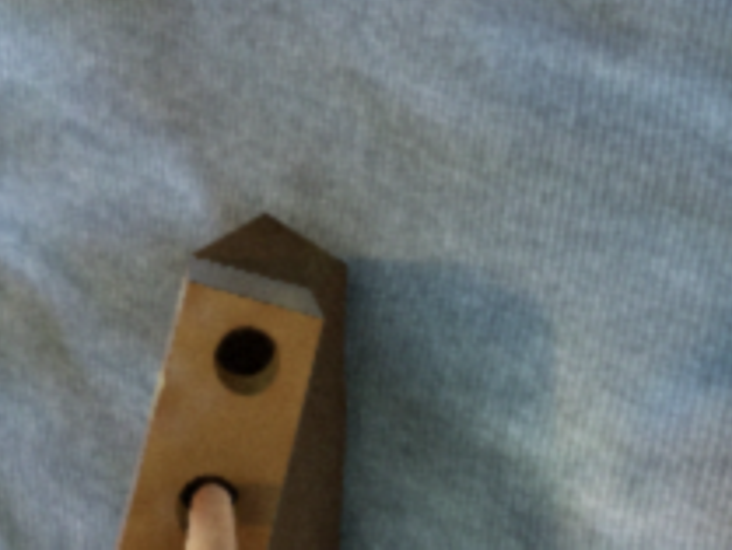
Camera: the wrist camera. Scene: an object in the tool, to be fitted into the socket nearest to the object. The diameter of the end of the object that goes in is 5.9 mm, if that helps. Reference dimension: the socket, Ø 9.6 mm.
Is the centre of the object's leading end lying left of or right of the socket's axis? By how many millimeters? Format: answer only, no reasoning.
right, 0.4 mm
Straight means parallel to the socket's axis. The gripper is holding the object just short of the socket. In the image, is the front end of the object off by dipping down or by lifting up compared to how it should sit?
down
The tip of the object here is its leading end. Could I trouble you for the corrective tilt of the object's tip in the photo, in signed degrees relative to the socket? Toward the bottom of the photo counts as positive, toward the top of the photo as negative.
-3°
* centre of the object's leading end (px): (211, 504)
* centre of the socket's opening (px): (209, 510)
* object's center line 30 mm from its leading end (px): (211, 540)
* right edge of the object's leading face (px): (231, 504)
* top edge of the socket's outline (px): (209, 474)
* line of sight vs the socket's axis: 12 degrees
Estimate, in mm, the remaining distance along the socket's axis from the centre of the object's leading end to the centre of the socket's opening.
Can't tell exactly when looking along the axis: about 0 to 5 mm. A side view would settle it.
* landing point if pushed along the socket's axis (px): (211, 503)
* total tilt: 3 degrees
